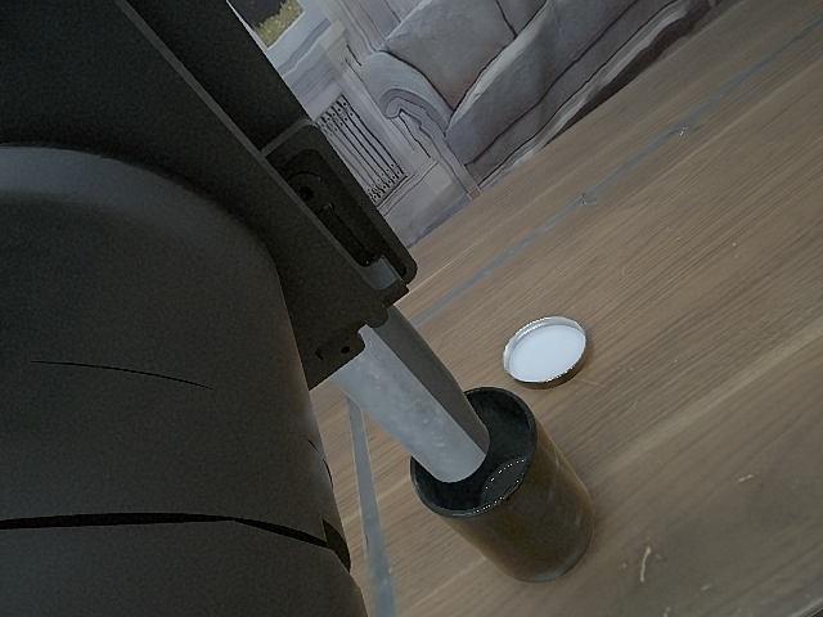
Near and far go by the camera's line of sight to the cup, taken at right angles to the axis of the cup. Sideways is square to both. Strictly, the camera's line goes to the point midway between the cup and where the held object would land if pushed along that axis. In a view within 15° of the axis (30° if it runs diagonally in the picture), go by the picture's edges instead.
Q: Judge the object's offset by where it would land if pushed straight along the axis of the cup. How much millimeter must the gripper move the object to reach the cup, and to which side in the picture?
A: 6.8 mm to the right
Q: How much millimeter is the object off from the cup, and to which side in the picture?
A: 6.8 mm to the left
